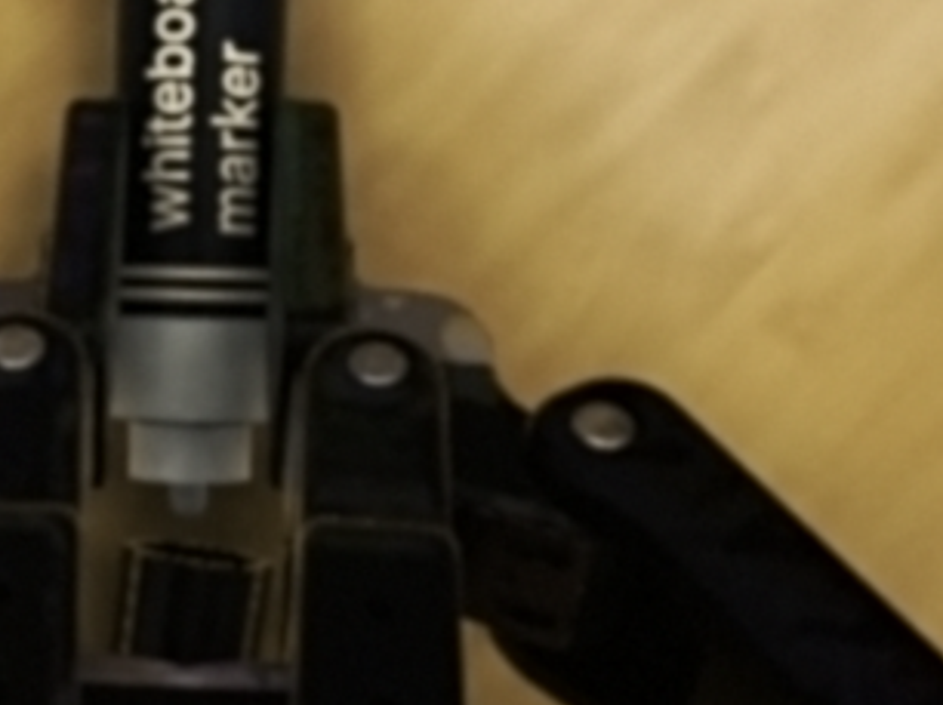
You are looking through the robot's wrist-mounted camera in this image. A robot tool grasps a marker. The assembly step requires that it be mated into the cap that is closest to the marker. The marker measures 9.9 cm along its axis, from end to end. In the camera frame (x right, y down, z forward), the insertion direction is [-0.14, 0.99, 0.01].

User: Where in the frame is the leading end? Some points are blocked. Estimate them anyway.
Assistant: (188, 516)
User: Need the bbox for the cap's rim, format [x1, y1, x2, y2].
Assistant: [136, 541, 259, 565]
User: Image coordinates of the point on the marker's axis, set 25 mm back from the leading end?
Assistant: (194, 282)
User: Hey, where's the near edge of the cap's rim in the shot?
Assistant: (197, 561)
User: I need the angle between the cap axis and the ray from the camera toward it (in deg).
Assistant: 83
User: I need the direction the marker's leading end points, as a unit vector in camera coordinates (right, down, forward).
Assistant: [-0.03, 1.00, 0.01]
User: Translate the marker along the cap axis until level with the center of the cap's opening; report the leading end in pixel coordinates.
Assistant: (182, 553)
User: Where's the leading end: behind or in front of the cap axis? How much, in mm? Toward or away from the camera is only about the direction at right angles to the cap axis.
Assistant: Hard to tell from this view: somewhere between 4.0 mm in front and 8.0 mm behind. I'd look again from closer, or from another side.
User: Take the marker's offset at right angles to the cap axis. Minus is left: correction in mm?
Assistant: 1.6 mm
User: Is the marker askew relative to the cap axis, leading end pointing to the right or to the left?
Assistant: Right
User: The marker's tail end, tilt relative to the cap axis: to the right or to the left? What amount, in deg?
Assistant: 7° left
